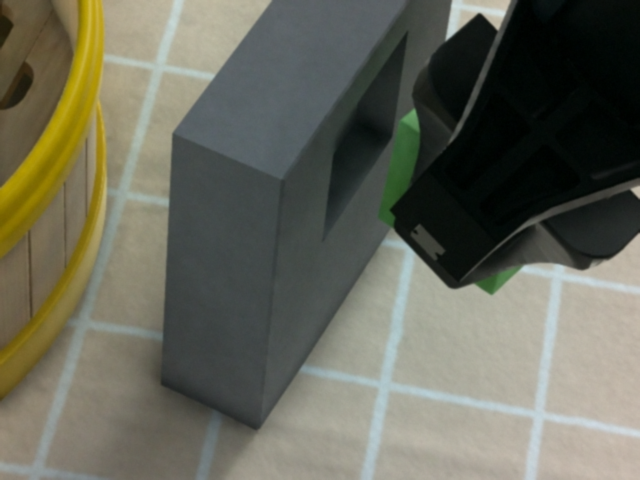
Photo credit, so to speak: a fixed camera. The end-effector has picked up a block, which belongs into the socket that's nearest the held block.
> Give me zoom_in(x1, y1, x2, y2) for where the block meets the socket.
zoom_in(210, 0, 580, 370)
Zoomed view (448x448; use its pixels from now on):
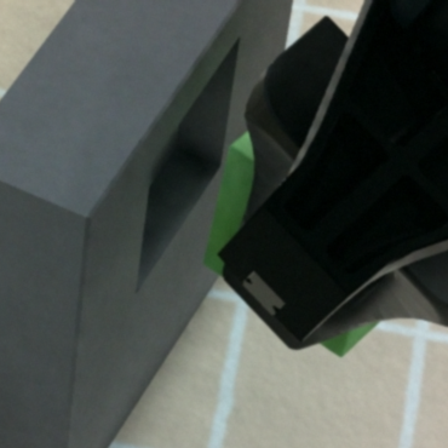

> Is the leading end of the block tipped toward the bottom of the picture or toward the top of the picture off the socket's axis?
Up

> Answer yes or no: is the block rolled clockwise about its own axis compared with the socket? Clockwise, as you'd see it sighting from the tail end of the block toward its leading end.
Yes

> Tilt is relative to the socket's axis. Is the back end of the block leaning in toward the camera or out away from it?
toward

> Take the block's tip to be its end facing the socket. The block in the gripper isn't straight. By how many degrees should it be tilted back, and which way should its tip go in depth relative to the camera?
7°, tip toward the camera

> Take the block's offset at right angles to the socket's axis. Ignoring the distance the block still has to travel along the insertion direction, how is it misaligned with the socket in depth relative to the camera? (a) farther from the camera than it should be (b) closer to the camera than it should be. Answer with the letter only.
b

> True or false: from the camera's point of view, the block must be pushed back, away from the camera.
True

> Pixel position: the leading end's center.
(267, 160)

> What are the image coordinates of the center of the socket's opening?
(187, 165)

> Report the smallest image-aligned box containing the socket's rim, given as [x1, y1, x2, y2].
[135, 34, 240, 294]

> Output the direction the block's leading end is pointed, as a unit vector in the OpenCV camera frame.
[-0.78, -0.54, 0.34]

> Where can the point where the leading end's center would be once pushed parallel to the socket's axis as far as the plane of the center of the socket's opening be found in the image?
(195, 130)
